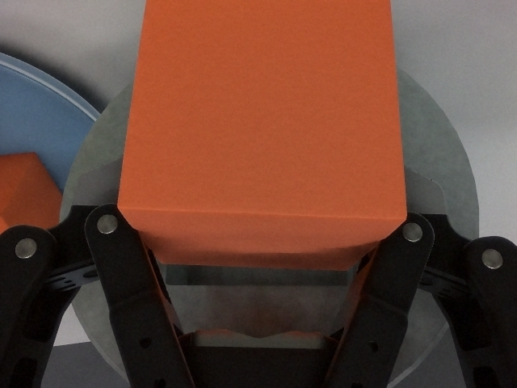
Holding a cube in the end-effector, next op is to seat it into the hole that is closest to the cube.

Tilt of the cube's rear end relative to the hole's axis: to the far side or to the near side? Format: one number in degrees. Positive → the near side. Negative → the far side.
3

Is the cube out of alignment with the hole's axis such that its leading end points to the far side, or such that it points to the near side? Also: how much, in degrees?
3° to the far side

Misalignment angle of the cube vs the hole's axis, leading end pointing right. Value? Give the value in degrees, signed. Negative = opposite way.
-8

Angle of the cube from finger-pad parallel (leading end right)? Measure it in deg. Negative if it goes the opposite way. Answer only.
0
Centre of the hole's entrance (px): [259, 197]
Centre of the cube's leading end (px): [258, 181]
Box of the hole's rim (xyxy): [165, 117, 353, 285]
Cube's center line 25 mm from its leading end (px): [260, 150]
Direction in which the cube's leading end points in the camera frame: [-0.03, 0.35, 0.94]
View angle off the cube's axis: 22°
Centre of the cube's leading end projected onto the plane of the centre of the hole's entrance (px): [262, 196]
